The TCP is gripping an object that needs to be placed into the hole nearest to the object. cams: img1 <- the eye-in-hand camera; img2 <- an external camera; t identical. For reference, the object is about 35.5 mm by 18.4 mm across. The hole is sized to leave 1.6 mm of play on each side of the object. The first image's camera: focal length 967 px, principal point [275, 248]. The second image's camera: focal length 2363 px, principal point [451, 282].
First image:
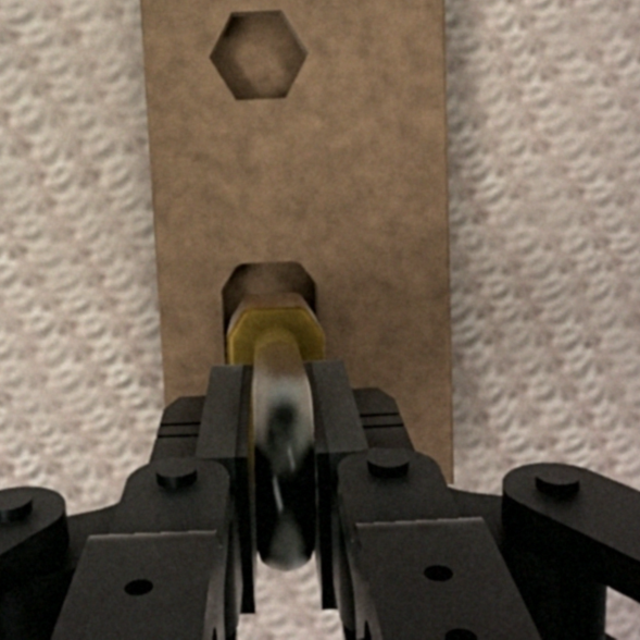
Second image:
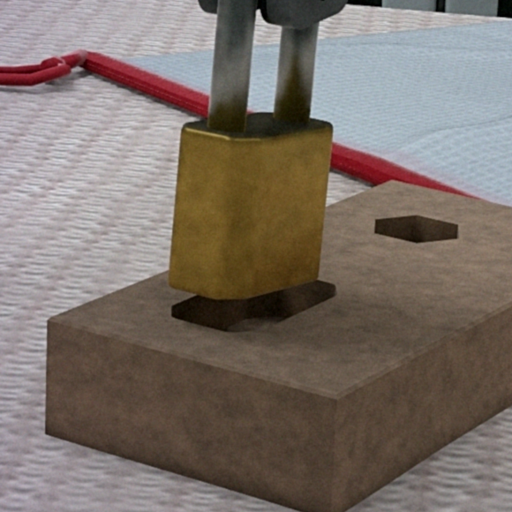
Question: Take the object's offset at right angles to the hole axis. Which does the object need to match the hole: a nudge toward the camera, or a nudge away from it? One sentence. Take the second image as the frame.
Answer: It needs a nudge away from the camera.

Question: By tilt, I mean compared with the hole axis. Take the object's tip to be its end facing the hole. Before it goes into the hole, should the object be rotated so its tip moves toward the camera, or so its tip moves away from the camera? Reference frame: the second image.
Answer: It should be rotated so its tip moves away from the camera.

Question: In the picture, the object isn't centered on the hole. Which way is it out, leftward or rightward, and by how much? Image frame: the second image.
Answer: Leftward, 2 mm

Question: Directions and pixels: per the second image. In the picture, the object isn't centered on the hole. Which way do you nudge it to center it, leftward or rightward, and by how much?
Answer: Rightward, 2 mm

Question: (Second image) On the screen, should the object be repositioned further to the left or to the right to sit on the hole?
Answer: It should be repositioned further to the right.

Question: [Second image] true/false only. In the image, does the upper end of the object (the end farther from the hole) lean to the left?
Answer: false

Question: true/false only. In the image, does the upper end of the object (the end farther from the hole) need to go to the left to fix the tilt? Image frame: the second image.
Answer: true
